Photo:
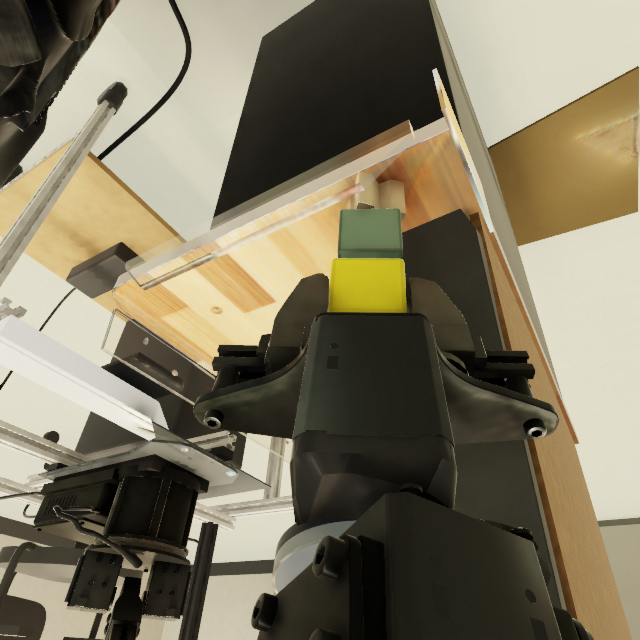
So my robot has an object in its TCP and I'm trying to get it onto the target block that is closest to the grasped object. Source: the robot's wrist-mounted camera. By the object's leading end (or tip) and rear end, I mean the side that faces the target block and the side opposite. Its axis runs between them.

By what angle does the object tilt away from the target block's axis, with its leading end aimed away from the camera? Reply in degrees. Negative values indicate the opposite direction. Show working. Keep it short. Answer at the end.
If it were straight, the object would be seen about 50° from end-on
It's seen about 50° from end-on
Its rear end leans 50 - 50 = 0°
So: 0

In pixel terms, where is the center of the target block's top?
[369, 273]

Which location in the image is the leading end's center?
[366, 305]

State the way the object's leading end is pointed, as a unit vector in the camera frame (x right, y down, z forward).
[0.07, -0.79, 0.62]

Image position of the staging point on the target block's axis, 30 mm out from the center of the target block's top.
[370, 325]

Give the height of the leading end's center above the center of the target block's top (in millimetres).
18.5

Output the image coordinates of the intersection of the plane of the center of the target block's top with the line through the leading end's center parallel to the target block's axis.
[366, 275]
